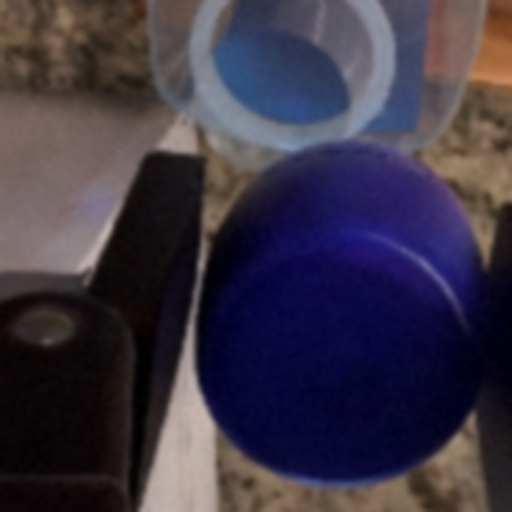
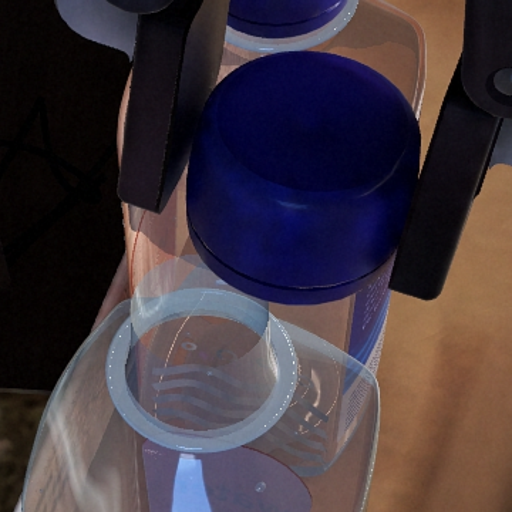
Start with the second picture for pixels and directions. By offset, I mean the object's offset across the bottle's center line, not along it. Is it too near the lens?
Yes
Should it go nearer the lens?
No
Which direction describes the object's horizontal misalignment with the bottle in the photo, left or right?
Right
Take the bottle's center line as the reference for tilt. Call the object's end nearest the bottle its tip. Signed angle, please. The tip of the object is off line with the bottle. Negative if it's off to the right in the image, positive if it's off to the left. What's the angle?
5°
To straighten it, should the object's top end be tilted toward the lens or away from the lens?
Toward the lens, 4 degrees.
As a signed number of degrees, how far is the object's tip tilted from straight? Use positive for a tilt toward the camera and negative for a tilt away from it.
+4°
